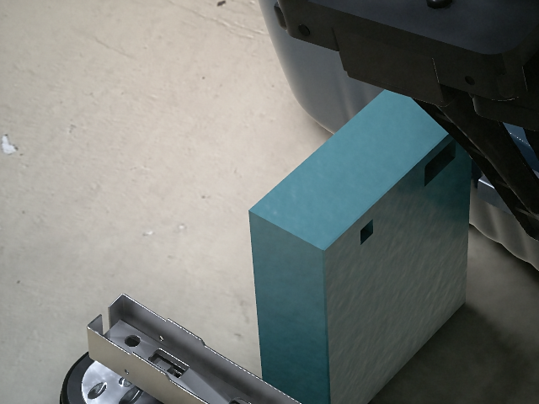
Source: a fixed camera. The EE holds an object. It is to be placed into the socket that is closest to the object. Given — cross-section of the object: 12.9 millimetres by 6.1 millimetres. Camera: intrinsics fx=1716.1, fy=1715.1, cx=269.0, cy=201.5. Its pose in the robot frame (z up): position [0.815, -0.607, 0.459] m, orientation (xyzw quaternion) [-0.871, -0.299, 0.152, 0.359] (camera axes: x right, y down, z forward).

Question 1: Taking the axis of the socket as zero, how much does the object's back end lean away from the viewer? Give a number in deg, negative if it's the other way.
0
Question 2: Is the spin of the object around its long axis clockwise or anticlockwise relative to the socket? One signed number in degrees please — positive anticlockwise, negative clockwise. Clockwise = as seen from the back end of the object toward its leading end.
-1
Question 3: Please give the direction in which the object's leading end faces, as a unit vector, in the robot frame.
[-1.00, 0.01, 0.01]
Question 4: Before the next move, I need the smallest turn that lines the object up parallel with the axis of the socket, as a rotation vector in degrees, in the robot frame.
[0, -1, 1]
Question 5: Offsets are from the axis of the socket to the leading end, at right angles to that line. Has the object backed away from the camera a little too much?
Yes
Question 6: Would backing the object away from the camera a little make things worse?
Yes
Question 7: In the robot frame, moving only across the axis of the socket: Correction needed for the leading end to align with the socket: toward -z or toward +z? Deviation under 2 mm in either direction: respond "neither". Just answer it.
+z
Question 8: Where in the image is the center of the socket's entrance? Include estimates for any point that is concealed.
(440, 161)
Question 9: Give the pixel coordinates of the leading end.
(491, 175)
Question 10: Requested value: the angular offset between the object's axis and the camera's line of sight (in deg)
68°
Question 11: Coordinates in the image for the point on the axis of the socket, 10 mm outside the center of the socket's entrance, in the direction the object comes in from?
(471, 177)
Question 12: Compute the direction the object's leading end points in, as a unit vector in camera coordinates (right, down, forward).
[-0.77, -0.43, 0.48]
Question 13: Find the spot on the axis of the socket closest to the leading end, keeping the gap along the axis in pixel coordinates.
(474, 178)
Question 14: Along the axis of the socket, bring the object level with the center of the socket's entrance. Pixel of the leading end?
(457, 159)
